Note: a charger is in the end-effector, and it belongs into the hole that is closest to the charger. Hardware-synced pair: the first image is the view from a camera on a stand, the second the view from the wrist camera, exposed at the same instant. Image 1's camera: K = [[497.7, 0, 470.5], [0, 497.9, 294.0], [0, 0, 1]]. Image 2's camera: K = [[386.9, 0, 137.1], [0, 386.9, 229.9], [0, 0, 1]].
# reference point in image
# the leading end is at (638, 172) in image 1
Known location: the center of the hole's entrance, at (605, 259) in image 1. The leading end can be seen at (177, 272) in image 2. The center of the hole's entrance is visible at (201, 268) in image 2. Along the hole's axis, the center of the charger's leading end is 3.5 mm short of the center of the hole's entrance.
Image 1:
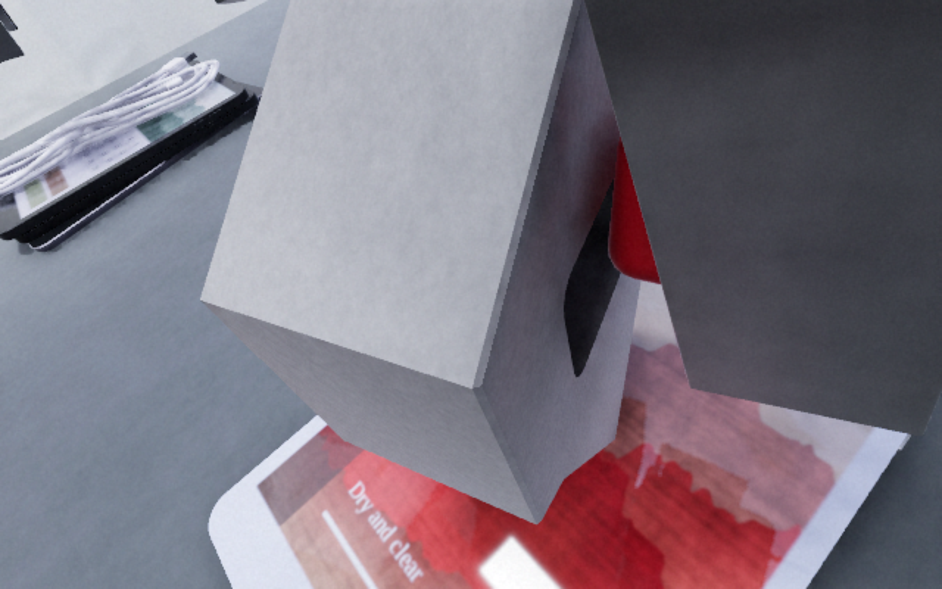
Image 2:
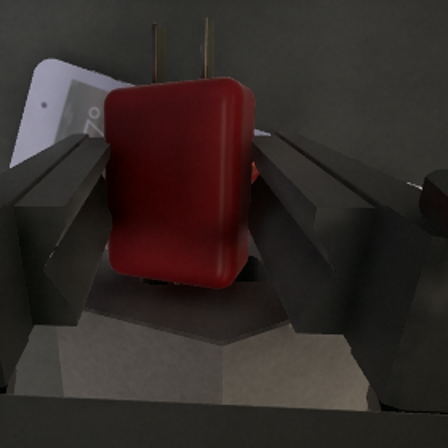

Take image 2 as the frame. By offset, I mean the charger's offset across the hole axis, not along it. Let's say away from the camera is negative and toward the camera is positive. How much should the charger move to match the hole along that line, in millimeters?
-13.7 mm
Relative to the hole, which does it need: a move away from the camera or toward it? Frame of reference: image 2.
away
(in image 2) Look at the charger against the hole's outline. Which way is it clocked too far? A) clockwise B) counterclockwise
A
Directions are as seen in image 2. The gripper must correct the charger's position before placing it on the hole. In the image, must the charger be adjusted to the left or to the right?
To the right
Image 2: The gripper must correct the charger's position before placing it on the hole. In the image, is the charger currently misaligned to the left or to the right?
To the left
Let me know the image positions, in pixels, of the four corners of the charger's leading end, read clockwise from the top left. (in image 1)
(613, 122), (671, 89), (654, 204), (598, 272)
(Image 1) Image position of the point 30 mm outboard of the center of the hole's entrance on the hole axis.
(807, 293)
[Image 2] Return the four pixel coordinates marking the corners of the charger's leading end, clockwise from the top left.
(106, 275), (141, 255), (246, 268), (227, 294)
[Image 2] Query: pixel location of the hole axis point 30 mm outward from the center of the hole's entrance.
(199, 171)
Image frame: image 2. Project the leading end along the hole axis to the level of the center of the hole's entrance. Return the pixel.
(178, 283)
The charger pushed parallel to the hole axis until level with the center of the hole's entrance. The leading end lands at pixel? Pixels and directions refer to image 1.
(616, 170)
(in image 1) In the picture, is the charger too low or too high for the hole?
It's too high in the picture.
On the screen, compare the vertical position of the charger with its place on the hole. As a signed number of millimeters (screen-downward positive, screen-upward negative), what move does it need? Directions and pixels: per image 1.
+14.9 mm
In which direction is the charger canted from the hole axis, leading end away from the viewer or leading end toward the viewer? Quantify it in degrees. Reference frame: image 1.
1 degree away
